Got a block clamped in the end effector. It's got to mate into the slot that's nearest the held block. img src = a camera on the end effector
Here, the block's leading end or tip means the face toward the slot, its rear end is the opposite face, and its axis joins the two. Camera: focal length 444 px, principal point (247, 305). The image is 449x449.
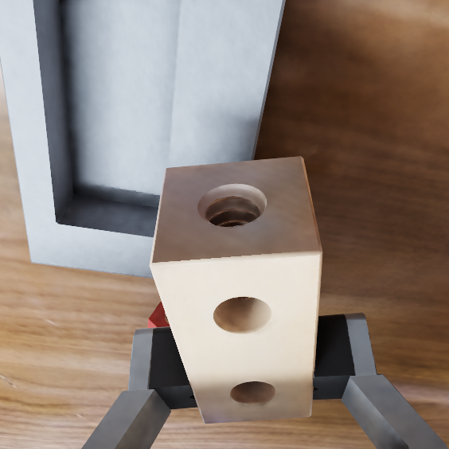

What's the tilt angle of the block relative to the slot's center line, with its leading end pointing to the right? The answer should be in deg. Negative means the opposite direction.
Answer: -3

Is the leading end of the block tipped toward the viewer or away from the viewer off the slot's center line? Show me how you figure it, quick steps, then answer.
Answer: If it were straight, the block would be seen about 35° from end-on
It's seen about 44° from end-on
Its rear end leans 44 - 35 = 9° away from the viewer, so its leading end points toward the viewer
Answer: toward

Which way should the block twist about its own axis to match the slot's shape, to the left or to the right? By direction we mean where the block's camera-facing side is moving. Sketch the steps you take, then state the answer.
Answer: Across its leading end, its midline runs from (189, 268) to (301, 259)
Matched to the slot, that would run from (188, 257) to (299, 270)
So it's rolled about 15° to the left
Answer: right

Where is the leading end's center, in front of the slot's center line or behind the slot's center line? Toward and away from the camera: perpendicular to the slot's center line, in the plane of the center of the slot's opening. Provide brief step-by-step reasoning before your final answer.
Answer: Leading end at (245, 263), slot at (108, 123)
Gap along the axis ≈ 16.5 mm
Pushed straight in, it lands at (243, 231)
Its miss has a component of 71.5 px away from the viewer
Scale that way ≈ 3.45 px/mm
Offset = 71.5 / 3.45 = 20.7 mm
Answer: behind

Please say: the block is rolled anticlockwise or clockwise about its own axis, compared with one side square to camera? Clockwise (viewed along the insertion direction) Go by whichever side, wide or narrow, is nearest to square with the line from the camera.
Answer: anticlockwise
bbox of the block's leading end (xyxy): [164, 154, 303, 336]
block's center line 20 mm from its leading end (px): (247, 323)
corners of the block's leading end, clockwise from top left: (164, 166), (303, 154), (299, 329), (206, 336)
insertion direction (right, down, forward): [-0.03, -0.65, 0.76]
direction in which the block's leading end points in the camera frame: [-0.03, -0.76, 0.65]
